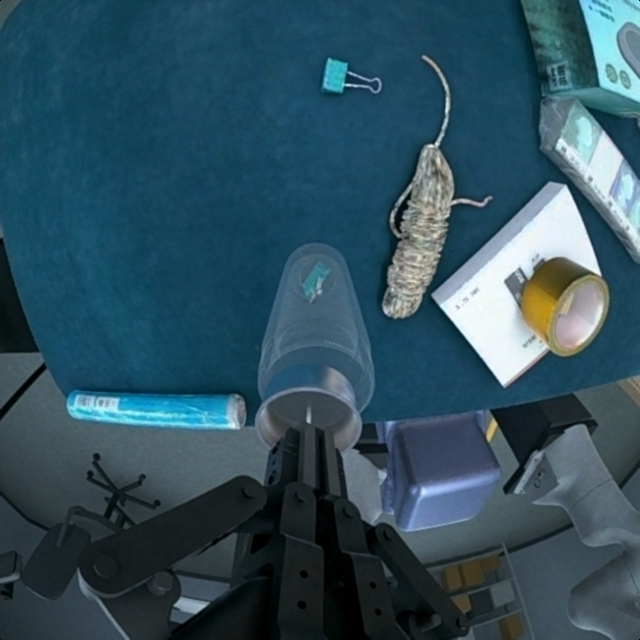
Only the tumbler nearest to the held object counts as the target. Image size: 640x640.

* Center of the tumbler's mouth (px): (316, 390)
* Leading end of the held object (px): (309, 400)
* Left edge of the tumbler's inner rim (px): (264, 389)
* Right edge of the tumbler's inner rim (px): (368, 390)
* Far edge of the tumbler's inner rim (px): (315, 425)
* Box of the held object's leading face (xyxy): [264, 363, 354, 432]
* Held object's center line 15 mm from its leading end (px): (308, 420)
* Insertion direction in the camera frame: [-0.01, -0.46, 0.89]
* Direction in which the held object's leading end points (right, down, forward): [0.00, -0.42, 0.91]
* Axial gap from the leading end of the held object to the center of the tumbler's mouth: 3 mm
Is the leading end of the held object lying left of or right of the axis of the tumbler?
Left
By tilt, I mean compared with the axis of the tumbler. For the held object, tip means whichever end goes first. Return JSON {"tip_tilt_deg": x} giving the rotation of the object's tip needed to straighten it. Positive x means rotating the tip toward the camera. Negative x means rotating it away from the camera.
{"tip_tilt_deg": 3.0}
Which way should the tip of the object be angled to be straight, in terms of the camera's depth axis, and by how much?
Toward the camera, 3.0°
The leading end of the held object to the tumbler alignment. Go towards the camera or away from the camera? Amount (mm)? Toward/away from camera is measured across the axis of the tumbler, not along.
Towards, 5 mm
